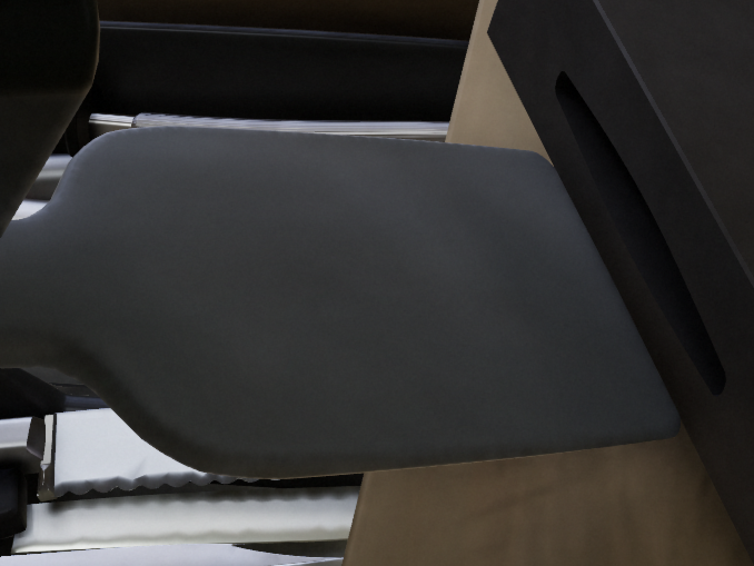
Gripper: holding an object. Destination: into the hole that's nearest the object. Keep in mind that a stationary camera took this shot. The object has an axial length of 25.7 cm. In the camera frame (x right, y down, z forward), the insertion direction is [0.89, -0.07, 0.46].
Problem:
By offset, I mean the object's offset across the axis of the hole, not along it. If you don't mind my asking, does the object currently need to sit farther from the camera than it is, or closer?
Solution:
closer

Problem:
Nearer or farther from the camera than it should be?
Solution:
farther

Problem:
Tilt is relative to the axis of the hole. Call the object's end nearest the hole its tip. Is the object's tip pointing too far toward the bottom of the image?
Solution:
Yes

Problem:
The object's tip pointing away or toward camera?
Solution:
away

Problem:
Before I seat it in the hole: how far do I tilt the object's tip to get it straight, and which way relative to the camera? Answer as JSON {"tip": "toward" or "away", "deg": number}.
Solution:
{"tip": "toward", "deg": 5}

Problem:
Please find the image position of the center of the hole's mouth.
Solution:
(635, 223)

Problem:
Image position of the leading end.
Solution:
(614, 284)

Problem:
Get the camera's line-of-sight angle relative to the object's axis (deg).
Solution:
57

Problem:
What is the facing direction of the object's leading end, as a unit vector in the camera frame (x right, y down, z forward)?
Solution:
[0.85, -0.01, 0.53]

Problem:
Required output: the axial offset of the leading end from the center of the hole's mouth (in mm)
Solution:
2.7

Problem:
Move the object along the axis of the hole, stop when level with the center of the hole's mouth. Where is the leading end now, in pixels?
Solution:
(631, 283)

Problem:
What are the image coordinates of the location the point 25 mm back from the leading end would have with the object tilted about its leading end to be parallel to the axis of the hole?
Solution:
(452, 300)

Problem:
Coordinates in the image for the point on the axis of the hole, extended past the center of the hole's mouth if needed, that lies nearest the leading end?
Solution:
(618, 224)
